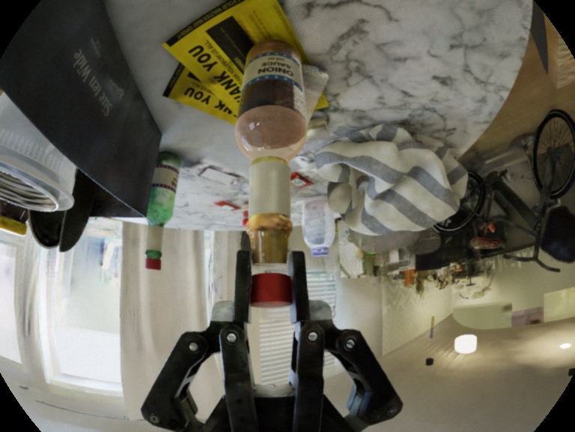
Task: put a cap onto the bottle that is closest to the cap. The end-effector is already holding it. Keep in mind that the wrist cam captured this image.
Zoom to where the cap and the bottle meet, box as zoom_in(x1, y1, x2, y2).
zoom_in(220, 240, 320, 340)
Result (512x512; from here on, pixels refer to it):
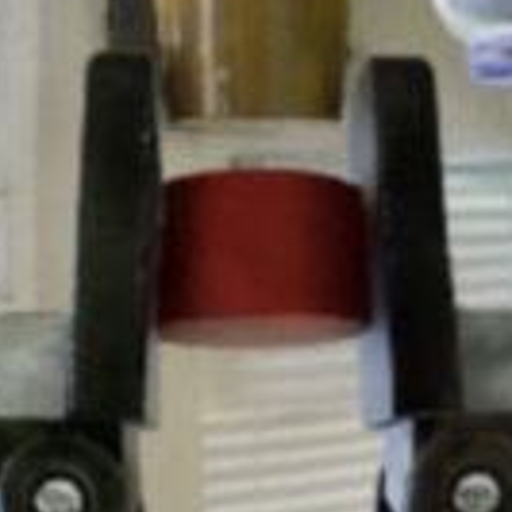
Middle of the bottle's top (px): (255, 124)
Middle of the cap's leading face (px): (254, 199)
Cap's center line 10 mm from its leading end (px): (256, 291)
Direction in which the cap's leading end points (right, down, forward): [-0.05, -0.85, 0.52]
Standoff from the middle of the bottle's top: 8.0 mm
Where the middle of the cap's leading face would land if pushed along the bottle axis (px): (253, 126)

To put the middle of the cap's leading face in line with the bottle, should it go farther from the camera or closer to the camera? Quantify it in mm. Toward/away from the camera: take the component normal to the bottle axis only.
Hard to tell from this view: probably between 14.0 mm closer and 9.0 mm farther. A closer look or another angle would help.

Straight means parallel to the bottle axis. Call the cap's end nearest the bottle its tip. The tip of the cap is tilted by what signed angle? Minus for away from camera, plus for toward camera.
-15.1°

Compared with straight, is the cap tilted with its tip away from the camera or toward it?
It's tilted with its tip away from the camera.

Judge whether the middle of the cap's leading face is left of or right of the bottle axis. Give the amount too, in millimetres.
0.2 mm left
